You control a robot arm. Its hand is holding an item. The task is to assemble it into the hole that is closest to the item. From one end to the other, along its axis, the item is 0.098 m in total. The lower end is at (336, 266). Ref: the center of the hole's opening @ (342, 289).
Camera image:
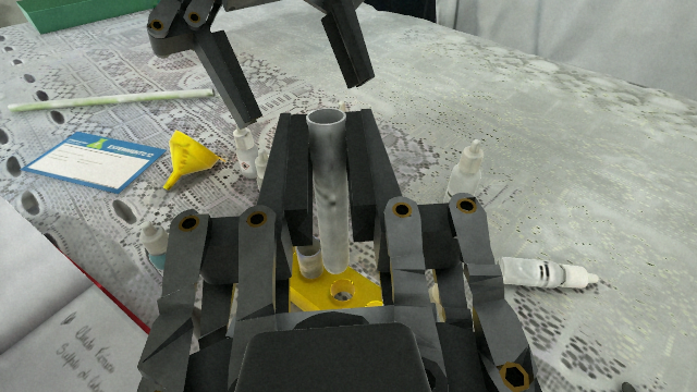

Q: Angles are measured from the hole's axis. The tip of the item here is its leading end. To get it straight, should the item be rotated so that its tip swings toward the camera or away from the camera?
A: Away from the camera
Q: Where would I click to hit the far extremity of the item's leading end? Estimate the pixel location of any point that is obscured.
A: (335, 258)
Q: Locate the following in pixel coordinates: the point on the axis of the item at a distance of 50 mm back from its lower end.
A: (332, 203)
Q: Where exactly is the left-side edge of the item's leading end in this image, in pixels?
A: (325, 267)
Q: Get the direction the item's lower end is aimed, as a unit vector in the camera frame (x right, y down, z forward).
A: [0.02, 0.78, 0.62]
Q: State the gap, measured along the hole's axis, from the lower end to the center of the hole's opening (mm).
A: 28.2 mm
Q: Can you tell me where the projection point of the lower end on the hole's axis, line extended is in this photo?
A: (341, 266)
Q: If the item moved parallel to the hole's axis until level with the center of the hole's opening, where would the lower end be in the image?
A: (337, 289)
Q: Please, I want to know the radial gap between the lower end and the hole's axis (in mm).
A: 3.3 mm
